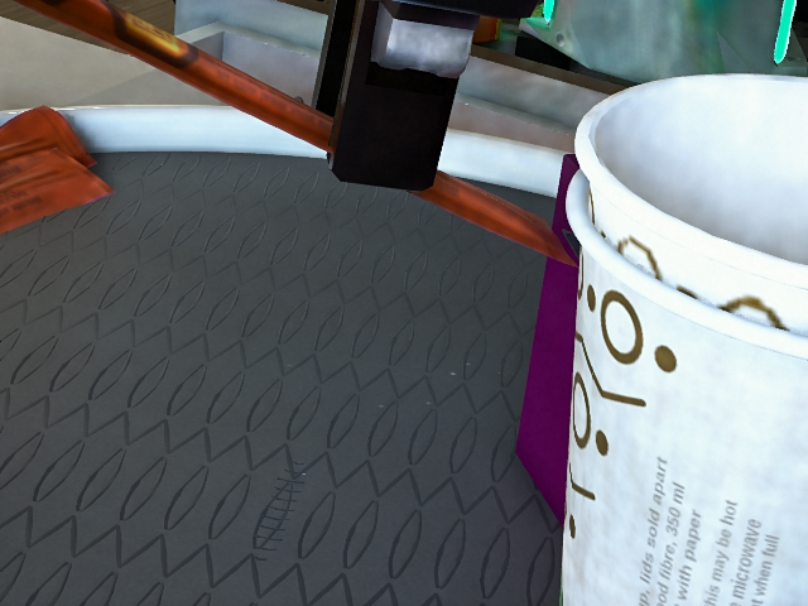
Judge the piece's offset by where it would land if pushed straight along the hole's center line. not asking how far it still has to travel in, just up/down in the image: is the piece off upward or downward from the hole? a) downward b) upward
b
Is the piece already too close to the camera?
No
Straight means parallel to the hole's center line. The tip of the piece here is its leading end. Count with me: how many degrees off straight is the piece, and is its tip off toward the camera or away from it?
6 degrees, away from the camera.
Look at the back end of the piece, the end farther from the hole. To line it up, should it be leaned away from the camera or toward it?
Away
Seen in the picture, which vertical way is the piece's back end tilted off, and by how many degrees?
Up, 25°
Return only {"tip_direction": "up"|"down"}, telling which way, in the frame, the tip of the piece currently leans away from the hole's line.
{"tip_direction": "down"}
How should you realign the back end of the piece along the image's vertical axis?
Tilt it down
